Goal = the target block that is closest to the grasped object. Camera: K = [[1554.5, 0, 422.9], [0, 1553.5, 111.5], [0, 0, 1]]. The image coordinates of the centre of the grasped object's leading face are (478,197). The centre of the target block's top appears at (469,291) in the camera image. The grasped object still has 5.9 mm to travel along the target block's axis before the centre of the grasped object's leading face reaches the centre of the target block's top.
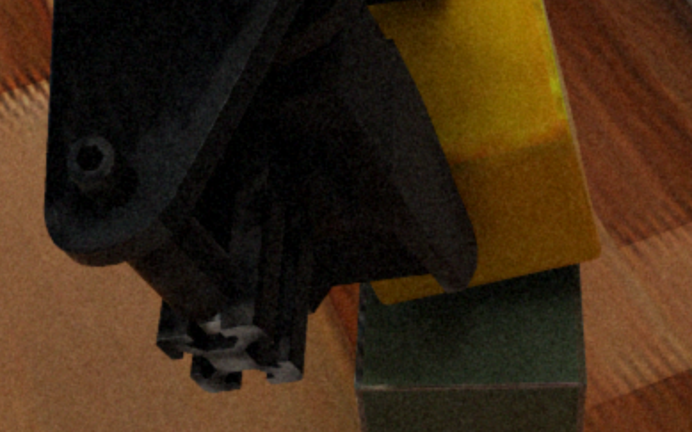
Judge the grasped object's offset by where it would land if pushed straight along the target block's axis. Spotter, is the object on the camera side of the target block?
No
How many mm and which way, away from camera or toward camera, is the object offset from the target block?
11.1 mm away from the camera.
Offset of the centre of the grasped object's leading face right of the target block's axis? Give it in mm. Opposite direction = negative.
+1.5
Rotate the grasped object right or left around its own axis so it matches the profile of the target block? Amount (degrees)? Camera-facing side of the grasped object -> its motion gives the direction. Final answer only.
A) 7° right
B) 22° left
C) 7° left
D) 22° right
C
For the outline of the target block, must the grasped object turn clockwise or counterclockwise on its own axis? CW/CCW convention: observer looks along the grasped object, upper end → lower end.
clockwise
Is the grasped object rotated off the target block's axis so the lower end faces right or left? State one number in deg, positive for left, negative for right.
-11
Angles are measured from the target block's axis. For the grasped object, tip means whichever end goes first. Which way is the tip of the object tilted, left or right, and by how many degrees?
Right, 11 degrees
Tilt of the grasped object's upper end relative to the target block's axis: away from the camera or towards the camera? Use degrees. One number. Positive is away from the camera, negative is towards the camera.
-7
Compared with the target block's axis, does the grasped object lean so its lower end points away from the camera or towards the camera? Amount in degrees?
away, 7°
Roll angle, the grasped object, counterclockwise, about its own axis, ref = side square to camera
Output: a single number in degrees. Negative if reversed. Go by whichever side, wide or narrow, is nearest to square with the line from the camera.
-9
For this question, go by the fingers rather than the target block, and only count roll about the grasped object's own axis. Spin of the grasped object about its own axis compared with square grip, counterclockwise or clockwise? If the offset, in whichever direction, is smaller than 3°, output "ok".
counterclockwise
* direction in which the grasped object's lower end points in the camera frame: [0.22, 0.57, 0.79]
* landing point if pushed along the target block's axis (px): (478,225)
